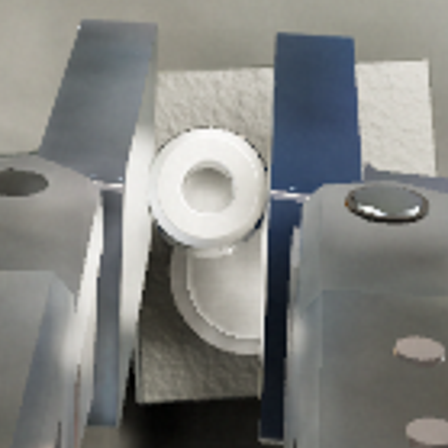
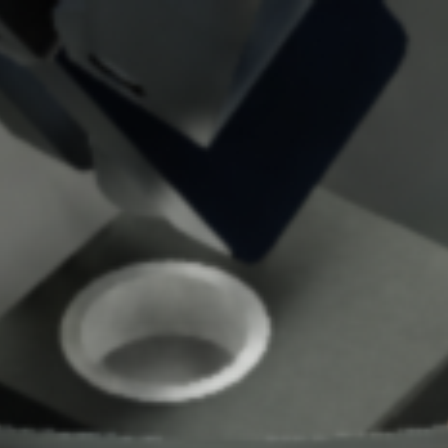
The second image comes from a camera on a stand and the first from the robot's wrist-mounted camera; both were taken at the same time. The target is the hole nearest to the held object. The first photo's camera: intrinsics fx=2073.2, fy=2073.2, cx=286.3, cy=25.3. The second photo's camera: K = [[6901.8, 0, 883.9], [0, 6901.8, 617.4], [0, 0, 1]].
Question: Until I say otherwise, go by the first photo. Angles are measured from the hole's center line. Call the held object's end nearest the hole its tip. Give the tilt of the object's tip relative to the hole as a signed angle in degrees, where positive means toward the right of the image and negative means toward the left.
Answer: +4.1°
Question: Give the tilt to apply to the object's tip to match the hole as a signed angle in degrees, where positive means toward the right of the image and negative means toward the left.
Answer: -4.1°
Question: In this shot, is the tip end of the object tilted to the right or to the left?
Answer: It's tilted to the right.
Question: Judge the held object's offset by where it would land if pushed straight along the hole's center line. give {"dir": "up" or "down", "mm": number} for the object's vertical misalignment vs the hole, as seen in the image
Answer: {"dir": "up", "mm": 6.5}
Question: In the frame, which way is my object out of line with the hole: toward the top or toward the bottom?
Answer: top
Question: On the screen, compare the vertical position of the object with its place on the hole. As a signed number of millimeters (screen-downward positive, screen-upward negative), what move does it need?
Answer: +6.5 mm
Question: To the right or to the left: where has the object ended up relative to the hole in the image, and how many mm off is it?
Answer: To the left, 4.8 mm
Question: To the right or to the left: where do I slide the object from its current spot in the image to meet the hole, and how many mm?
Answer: To the right, 4.8 mm
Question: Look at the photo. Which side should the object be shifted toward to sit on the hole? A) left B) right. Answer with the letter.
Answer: B
